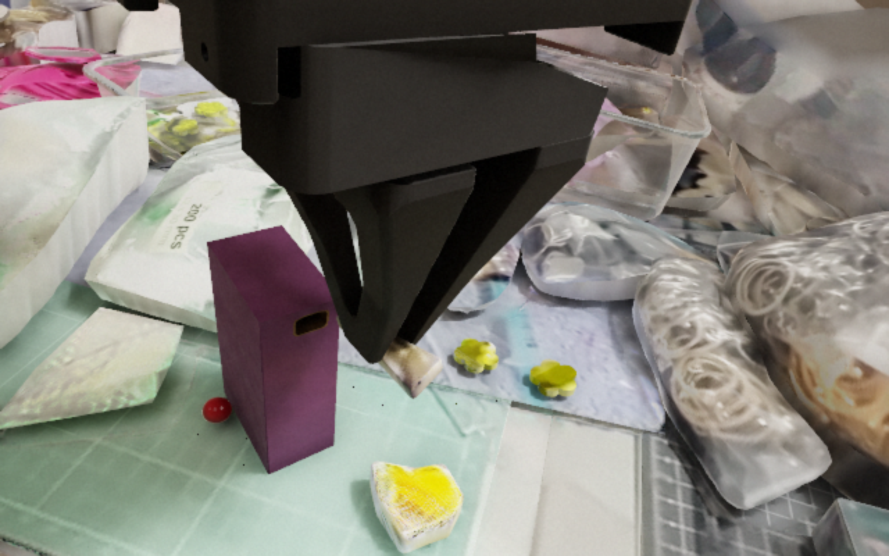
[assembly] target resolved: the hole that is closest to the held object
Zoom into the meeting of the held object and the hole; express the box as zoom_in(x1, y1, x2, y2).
zoom_in(260, 260, 430, 430)
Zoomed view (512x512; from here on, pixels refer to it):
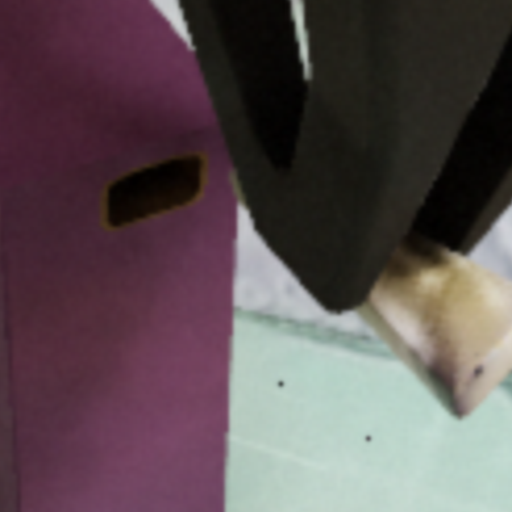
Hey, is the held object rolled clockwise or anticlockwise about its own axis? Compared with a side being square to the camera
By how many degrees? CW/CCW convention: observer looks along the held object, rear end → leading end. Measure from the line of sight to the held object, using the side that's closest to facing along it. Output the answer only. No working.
Clockwise, 27 degrees
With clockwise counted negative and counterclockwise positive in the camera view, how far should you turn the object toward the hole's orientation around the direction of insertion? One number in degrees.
-13°
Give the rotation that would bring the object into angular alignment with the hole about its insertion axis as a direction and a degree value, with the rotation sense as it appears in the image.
clockwise 13 deg
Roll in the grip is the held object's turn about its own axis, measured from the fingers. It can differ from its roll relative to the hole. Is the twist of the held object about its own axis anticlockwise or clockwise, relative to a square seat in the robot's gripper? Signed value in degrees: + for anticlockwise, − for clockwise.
14
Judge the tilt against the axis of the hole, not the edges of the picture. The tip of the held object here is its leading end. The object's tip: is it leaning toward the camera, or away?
away
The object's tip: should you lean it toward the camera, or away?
toward
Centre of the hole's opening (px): (154, 189)
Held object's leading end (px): (249, 170)
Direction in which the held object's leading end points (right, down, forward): [-0.64, -0.35, 0.68]
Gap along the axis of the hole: 4.9 mm
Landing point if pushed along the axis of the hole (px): (227, 143)
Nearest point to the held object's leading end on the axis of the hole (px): (176, 218)
